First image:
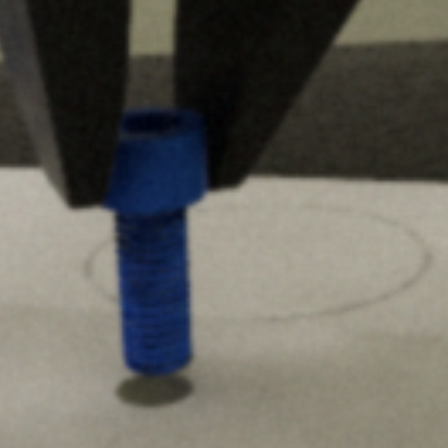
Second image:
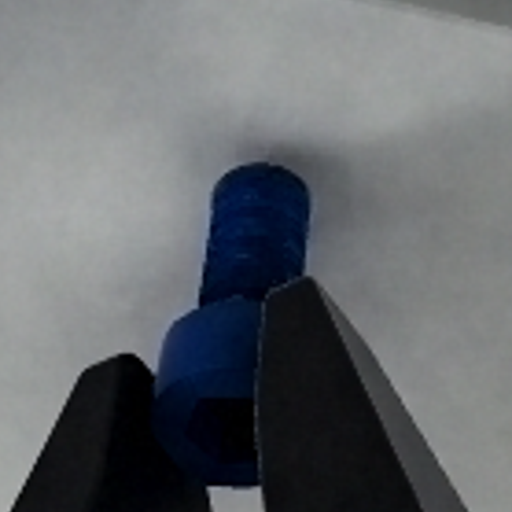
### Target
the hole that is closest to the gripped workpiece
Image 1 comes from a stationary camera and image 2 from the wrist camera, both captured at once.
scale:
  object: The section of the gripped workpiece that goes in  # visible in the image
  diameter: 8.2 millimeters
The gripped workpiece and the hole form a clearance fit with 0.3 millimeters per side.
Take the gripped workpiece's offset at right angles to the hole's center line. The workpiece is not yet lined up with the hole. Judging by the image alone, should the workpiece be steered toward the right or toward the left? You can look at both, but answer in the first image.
Toward the left
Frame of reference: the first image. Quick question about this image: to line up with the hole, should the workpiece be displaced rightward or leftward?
It should be displaced leftward.
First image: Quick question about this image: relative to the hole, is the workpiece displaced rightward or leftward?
It's displaced rightward.
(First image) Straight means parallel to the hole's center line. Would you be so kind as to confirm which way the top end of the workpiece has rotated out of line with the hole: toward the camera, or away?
Toward
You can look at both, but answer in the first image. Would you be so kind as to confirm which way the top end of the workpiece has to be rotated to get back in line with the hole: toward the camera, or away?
Away
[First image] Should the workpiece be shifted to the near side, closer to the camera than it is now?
Yes
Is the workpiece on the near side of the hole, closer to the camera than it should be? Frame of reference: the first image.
No
